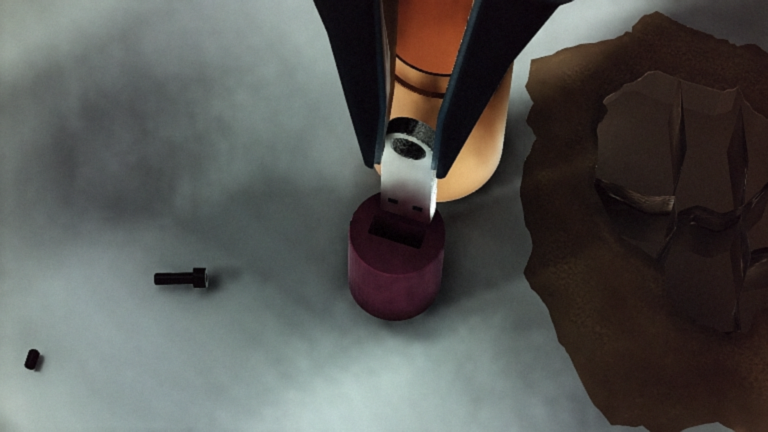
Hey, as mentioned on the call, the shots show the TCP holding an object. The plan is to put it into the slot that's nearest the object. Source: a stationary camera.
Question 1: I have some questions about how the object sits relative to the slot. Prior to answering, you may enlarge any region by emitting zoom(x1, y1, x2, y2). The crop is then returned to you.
zoom(330, 120, 490, 280)
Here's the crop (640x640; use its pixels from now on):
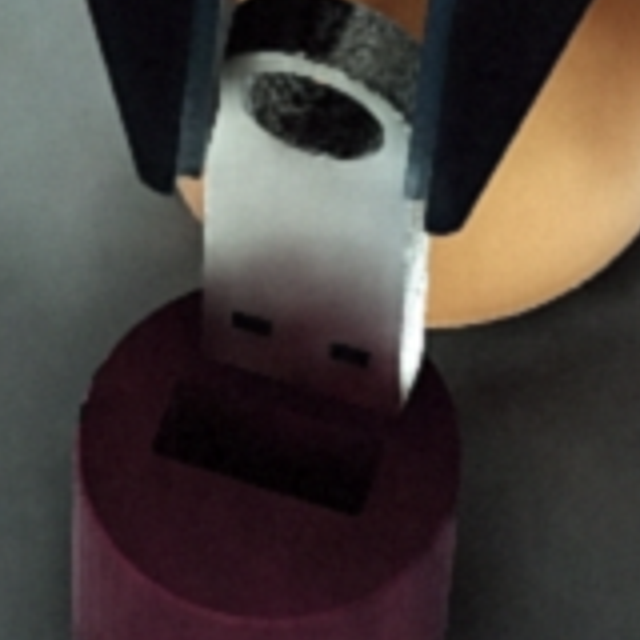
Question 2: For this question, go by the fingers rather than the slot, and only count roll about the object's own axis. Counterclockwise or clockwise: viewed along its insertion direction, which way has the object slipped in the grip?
It has slipped clockwise in the grip.
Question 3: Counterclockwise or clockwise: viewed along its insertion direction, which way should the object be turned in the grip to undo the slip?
It should be turned counterclockwise in the grip.
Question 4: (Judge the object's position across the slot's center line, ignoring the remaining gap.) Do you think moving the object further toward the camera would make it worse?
No
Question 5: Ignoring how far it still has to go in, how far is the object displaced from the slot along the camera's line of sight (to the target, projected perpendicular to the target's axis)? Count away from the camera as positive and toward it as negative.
+5.2 mm
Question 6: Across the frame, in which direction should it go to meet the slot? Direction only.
left
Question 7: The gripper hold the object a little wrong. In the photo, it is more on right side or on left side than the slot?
Right side
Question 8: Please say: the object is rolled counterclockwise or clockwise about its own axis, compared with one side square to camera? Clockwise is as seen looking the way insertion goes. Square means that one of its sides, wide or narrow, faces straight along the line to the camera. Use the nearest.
clockwise
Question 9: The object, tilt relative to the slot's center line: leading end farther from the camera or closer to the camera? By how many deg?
closer, 1°
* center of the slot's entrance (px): (269, 447)
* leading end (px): (311, 356)
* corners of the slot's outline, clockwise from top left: (179, 375), (388, 441), (359, 518), (149, 452)
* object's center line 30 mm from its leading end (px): (323, 107)
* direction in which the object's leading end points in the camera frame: [-0.01, 0.46, 0.89]
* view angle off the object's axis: 28°
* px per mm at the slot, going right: 17.2
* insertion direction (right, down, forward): [-0.02, 0.44, 0.90]
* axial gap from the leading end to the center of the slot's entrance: 1.7 mm
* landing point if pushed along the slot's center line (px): (310, 369)
